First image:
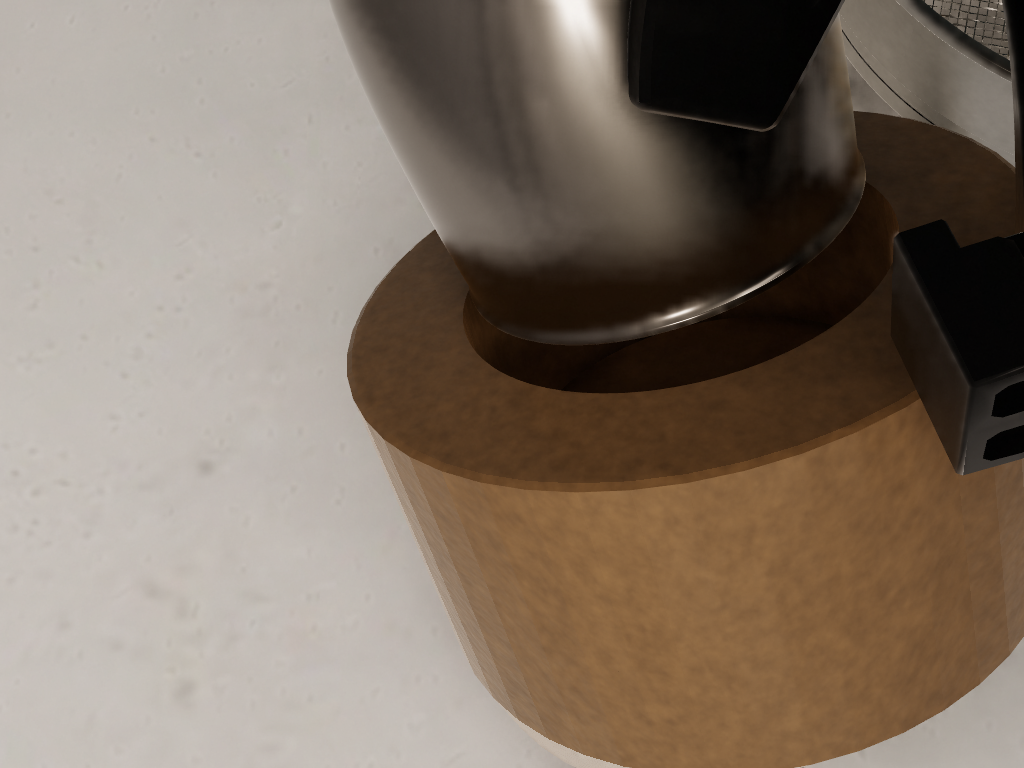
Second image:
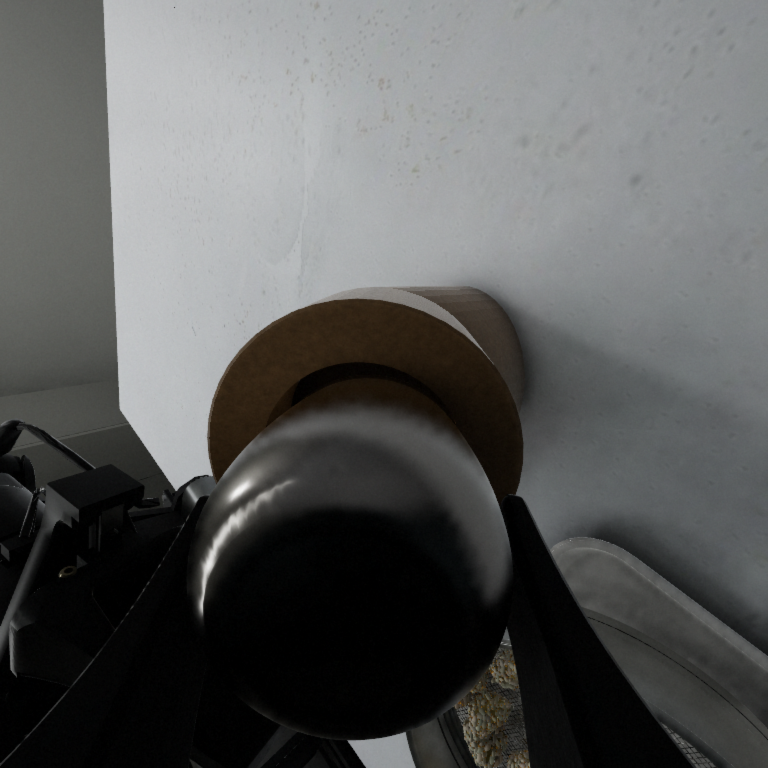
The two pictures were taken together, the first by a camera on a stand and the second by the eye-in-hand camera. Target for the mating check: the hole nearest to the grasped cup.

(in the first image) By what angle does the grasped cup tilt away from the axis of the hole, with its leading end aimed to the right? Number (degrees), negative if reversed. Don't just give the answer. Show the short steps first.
Leading end at (660, 225)
30 mm back along its center line: (605, 66)
If it were straight, that would be at (621, 61)
The difference has a component of 15.9 px to the left
At about 6.32 px/mm, that's 15.9 / 6.32 = 2.5 mm
Its back end leans asin(2.5 / 30) = 5° that way, so its leading end points to the right
=> 5

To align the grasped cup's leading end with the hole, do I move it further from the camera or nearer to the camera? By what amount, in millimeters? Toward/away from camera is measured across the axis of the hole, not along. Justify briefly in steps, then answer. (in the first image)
The first image: leading end at (660, 225), hole at (671, 261)
The second image: leading end at (369, 469), hole at (361, 460)
Let g be the gap along the axis, d the offset away from the first image's camera, and s the offset to the right in the first image
s ≈ -0.4 mm
In the first image it looks 6.5 mm out along the axis: 0.88 g + 0.48 d = 6.5
In the second image it looks 3.8 mm across the axis (right is positive): 1.0 d - 0.06 s = 3.8
Solving: g = 5.3 mm, d = 3.8 mm
=> nearer, 3.8 mm

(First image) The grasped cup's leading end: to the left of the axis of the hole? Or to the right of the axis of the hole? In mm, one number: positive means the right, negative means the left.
-0.4
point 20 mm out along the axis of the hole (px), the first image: (646, 157)
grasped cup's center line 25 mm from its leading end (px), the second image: (363, 503)
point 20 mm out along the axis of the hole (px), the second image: (354, 488)
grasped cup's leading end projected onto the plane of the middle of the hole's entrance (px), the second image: (371, 462)
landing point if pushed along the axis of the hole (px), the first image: (666, 251)

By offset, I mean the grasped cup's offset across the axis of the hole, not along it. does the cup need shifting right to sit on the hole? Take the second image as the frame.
no

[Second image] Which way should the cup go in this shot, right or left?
It should go left.
